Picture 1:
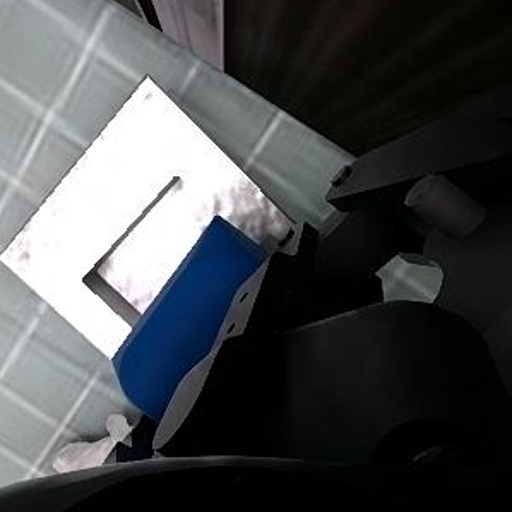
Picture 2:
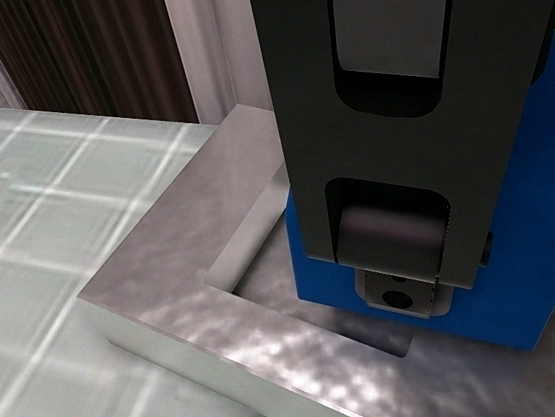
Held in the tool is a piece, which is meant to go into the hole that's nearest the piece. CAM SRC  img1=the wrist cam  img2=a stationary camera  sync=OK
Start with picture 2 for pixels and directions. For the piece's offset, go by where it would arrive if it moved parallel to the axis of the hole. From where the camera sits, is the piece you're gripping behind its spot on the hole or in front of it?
In front
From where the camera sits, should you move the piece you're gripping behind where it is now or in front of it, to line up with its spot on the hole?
Behind
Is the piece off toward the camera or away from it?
toward
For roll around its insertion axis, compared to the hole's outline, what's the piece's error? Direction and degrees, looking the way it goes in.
Counterclockwise 7.8°
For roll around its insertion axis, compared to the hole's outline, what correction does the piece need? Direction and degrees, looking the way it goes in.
Clockwise 7.8°
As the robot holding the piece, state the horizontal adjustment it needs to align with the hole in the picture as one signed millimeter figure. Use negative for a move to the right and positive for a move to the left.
+27 mm
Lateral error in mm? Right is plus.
27 mm
